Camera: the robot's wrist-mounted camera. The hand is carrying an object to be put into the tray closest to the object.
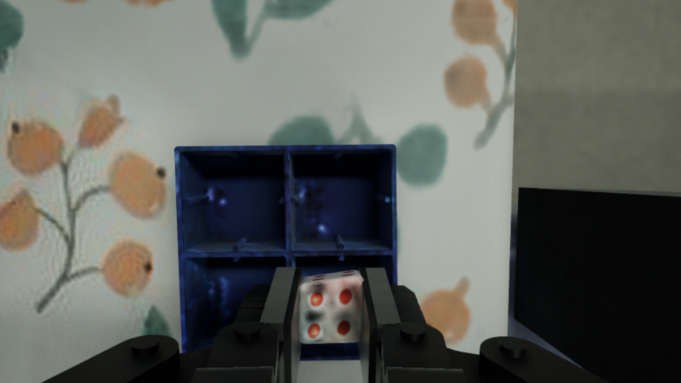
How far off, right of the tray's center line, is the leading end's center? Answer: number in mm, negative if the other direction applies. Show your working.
Leading end at [330, 300], tray at [342, 305]
Gap along the axis ≈ 6.5 mm
Pushed straight in, it lands at [330, 295]
Its miss has a component of 12.3 px left
Scale that way ≈ 3.5 px/mm
Offset = 12.3 / 3.5 = 3.5 mm
Answer: -3.5
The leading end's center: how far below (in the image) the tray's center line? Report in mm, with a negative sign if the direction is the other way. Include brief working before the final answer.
Leading end at [330, 300], tray at [342, 305]
Gap along the axis ≈ 6.5 mm
Pushed straight in, it lands at [330, 295]
Its miss has a component of 10.3 px up in the image
Scale that way ≈ 3.48 px/mm
Offset = 10.3 / 3.48 = 3.0 mm
Answer: -3.0
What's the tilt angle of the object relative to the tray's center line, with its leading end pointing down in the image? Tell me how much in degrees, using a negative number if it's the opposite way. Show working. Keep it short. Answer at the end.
Leading end at [330, 300]
10 mm back along its center line: [331, 306]
If it were straight, that would be at [331, 308]
The difference has a component of 2.6 px up in the image
At about 3.86 px/mm, that's 2.6 / 3.86 = 0.7 mm
Its tail end leans asin(0.7 / 10) = 4° that way, so its leading end points down in the image
Answer: 4
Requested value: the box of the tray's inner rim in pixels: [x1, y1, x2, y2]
[291, 254, 393, 357]
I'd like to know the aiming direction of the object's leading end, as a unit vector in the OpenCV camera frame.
[-0.02, 0.04, 1.00]
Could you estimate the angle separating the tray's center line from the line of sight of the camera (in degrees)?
13
